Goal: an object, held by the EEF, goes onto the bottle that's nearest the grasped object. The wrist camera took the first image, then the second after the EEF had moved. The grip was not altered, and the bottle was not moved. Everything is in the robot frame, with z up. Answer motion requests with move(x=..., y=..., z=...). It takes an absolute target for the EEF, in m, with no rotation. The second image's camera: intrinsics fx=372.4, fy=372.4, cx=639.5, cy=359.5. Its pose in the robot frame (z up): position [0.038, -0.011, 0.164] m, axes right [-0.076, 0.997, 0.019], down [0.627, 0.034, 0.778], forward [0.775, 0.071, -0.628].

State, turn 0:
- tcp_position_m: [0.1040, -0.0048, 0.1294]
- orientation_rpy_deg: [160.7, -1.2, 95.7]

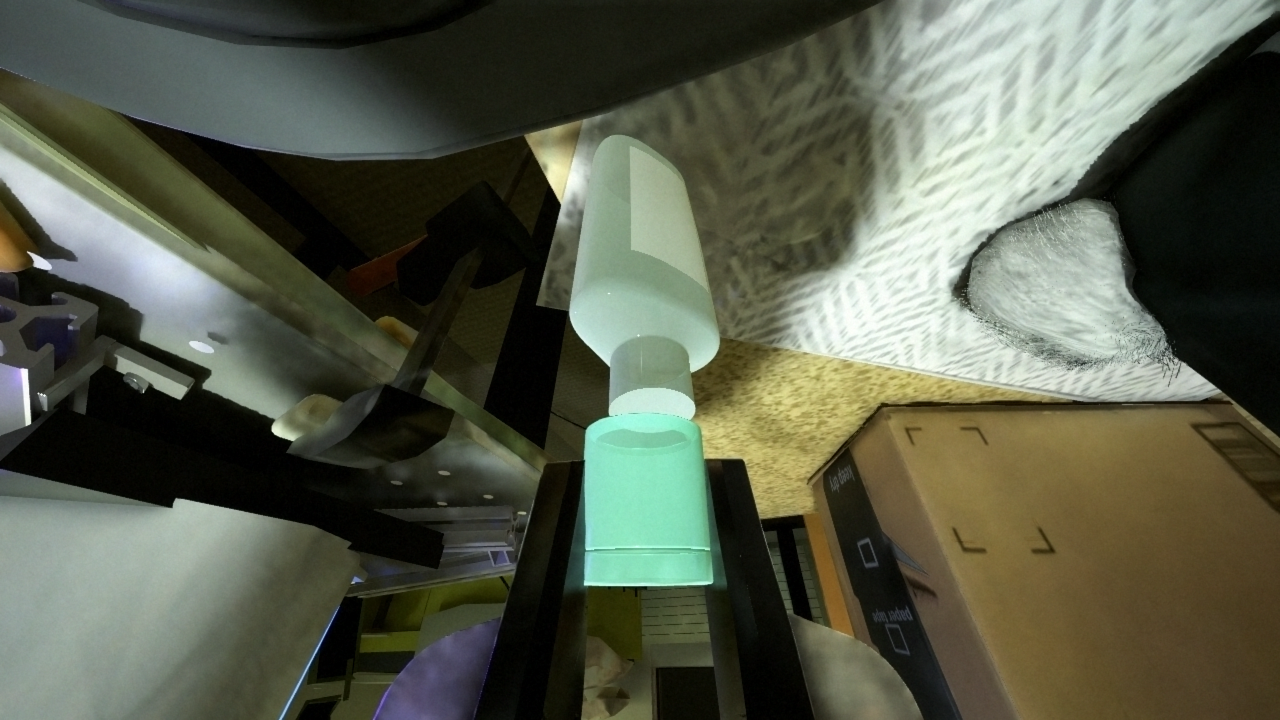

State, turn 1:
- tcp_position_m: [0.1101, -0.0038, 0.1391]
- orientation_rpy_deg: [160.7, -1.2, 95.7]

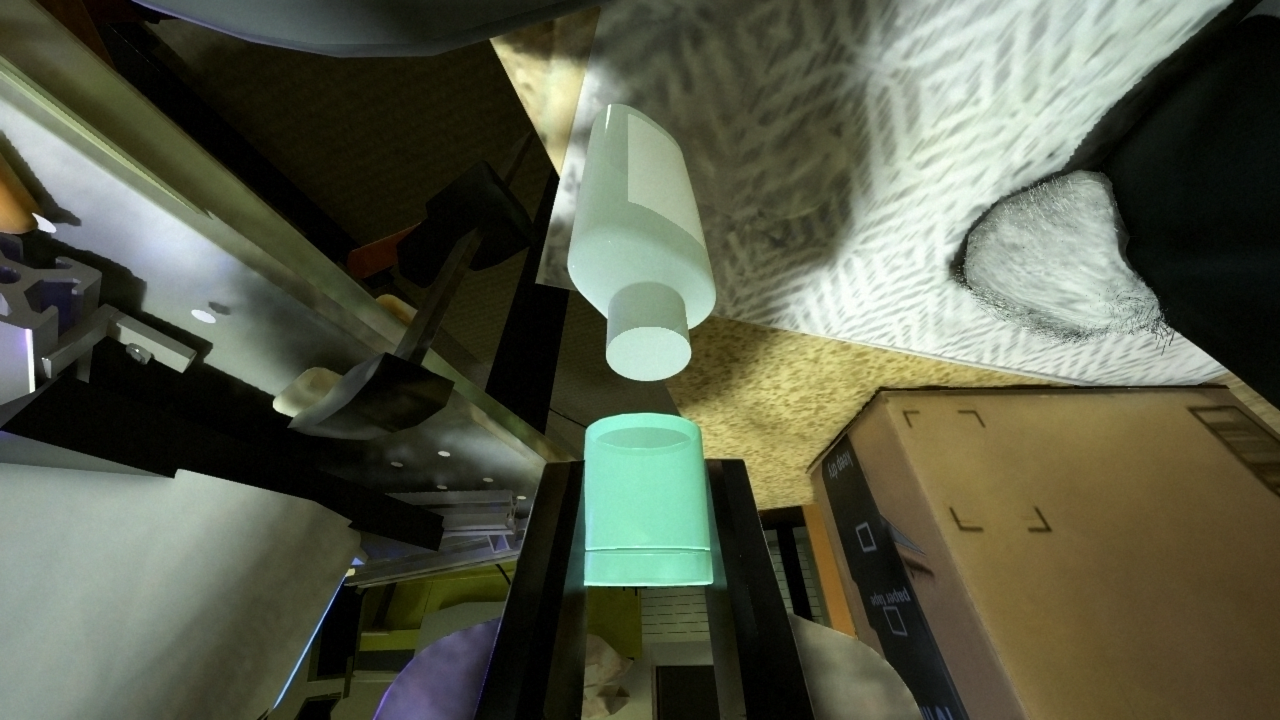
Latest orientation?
[160.7, -1.2, 95.7]

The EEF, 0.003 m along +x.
move(x=0.1131, y=-0.0038, z=0.1391)

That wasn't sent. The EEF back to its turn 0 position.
move(x=0.1040, y=-0.0048, z=0.1294)
